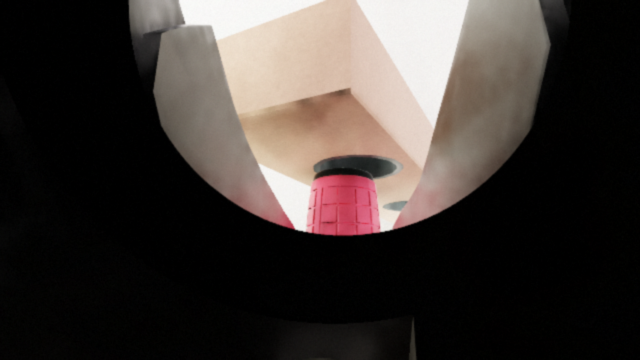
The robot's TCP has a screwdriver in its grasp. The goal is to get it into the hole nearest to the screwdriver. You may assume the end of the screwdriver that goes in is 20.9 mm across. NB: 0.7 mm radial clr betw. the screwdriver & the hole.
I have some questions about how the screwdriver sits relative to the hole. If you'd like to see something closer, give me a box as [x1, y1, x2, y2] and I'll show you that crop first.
[220, 60, 430, 270]
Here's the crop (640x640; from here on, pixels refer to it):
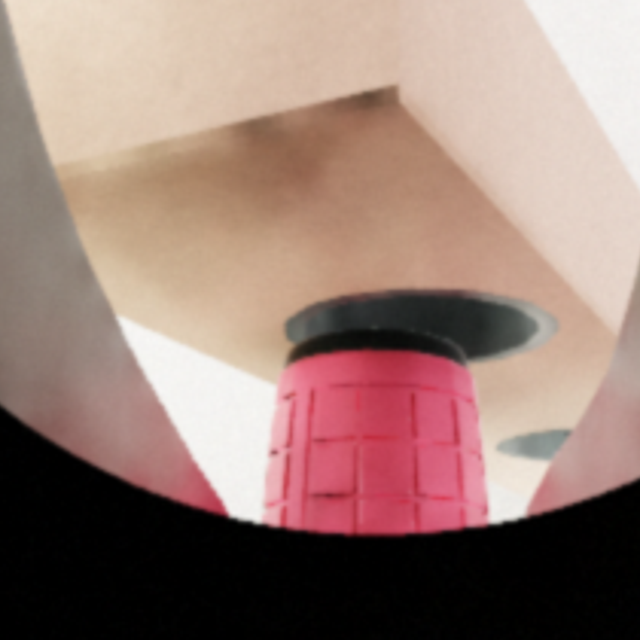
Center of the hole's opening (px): [419, 332]

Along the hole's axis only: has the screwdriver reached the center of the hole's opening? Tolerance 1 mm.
Yes
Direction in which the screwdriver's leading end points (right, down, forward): [0.02, -0.96, 0.28]
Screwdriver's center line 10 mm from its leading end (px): [375, 442]
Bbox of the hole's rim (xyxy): [304, 295, 538, 362]

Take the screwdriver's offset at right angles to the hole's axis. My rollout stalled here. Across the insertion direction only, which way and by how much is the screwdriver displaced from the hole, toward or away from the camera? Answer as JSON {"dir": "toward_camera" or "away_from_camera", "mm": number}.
{"dir": "away_from_camera", "mm": 3.0}

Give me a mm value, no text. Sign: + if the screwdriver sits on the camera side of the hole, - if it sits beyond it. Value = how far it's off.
-3.0
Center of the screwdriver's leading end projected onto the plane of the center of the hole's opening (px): [375, 341]

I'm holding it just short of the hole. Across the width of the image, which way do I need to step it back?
To the right.

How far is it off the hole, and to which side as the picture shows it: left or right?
4.2 mm to the left
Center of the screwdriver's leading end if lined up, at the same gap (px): [419, 334]
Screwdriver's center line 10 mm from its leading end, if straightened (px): [375, 443]
